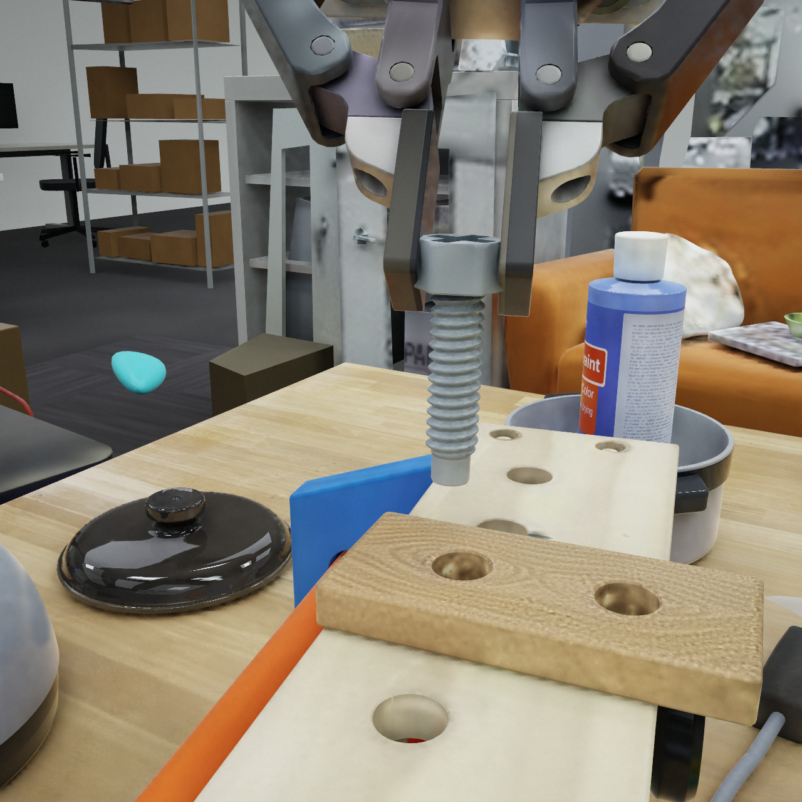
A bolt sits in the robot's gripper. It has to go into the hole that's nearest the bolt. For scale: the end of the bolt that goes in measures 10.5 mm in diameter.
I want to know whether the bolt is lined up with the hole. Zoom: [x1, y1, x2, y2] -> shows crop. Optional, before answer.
[290, 280, 660, 650]
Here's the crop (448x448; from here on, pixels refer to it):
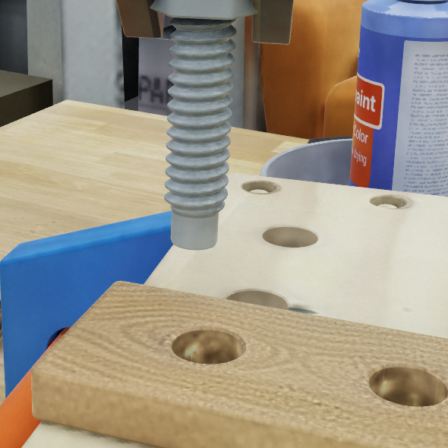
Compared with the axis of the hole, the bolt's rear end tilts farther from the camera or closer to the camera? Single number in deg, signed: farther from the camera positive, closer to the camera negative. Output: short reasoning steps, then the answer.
Bottom at (193, 242)
30 mm back along its center line: (200, 80)
If it were straight, that would be at (197, 81)
The difference has a component of 0.9 px farther from the camera
At about 1.47 px/mm, that's 0.9 / 1.47 = 0.6 mm
Its rear end leans asin(0.6 / 30) = 1° that way, so its bottom points closer to the camera
Answer: 1
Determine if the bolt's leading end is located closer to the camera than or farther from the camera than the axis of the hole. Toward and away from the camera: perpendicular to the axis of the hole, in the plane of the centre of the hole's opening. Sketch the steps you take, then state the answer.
Bottom at (193, 242), hole at (207, 344)
Gap along the axis ≈ 19.5 mm
Pushed straight in, it lands at (191, 339)
Its miss has a component of 4.7 px farther from the camera
Scale that way ≈ 2.62 px/mm
Offset = 4.7 / 2.62 = 1.8 mm
Answer: Farther
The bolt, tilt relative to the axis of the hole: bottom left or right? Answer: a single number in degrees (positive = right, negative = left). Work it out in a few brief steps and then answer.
Bottom at (193, 242)
30 mm back along its center line: (200, 80)
If it were straight, that would be at (197, 81)
The difference has a component of 3.3 px right
At about 5.84 px/mm, that's 3.3 / 5.84 = 0.6 mm
Its rear end leans asin(0.6 / 30) = 1° that way, so its bottom points left
Answer: -1
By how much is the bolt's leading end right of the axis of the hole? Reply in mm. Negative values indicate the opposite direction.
-2.9
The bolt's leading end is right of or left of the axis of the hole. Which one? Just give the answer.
Left
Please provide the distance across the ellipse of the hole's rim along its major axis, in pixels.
72 px
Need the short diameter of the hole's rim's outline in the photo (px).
35 px
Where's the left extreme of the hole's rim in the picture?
(171, 343)
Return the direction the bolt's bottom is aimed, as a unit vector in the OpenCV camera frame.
[-0.02, 0.96, 0.29]
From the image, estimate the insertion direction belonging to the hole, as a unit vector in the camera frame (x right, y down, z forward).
[0.00, 0.95, 0.31]
